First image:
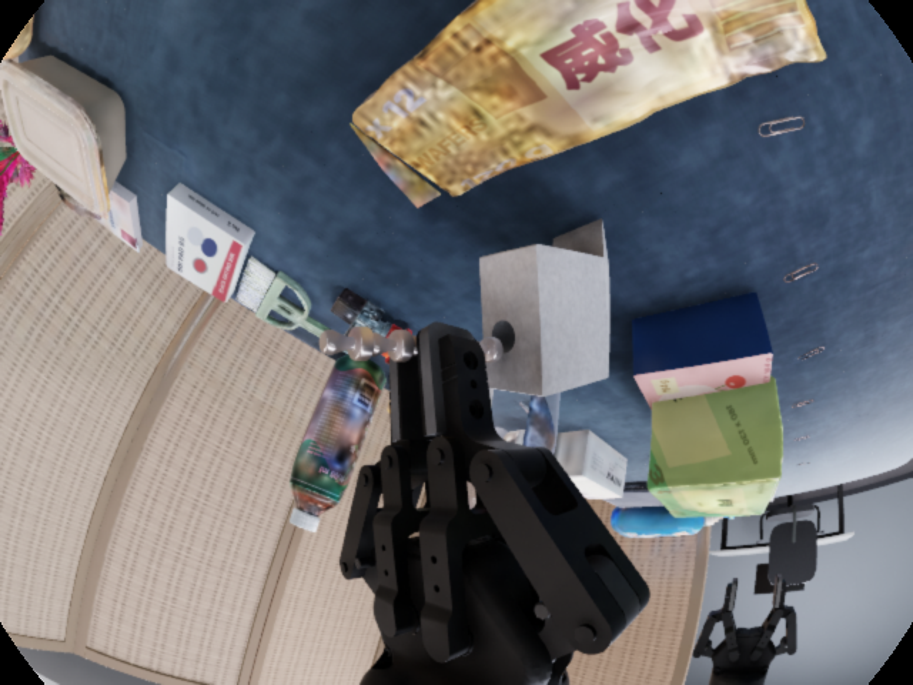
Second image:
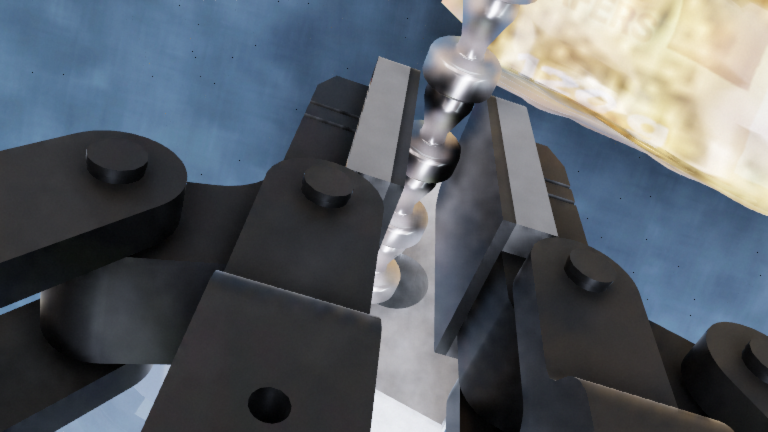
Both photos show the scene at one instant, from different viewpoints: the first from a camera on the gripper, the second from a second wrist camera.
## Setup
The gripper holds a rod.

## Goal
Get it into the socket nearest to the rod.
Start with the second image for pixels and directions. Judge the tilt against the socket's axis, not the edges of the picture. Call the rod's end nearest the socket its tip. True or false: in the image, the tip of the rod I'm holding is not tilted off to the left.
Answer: False
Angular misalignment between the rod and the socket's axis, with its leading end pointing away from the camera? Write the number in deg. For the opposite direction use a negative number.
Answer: -4
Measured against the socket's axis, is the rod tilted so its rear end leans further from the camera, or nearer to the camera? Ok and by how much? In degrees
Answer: 4° further
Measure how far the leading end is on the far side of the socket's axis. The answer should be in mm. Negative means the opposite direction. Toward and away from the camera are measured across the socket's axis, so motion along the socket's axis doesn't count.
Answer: -4
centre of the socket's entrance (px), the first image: (503, 336)
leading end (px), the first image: (493, 349)
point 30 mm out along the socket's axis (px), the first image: (447, 341)
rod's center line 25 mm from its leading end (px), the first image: (452, 348)
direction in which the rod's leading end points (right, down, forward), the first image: [0.72, 0.04, 0.70]
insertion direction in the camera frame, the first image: [0.79, -0.07, 0.61]
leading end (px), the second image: (367, 282)
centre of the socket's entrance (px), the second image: (393, 279)
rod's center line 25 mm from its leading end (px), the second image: (408, 190)
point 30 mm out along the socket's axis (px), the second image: (420, 170)
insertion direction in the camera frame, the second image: [-0.14, 0.68, 0.72]
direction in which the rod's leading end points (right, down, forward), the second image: [-0.29, 0.69, 0.66]
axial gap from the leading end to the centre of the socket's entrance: 3 mm
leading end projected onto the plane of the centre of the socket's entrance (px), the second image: (365, 290)
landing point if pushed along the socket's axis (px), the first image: (498, 349)
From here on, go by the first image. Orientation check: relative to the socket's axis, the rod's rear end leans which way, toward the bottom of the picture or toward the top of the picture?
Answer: up
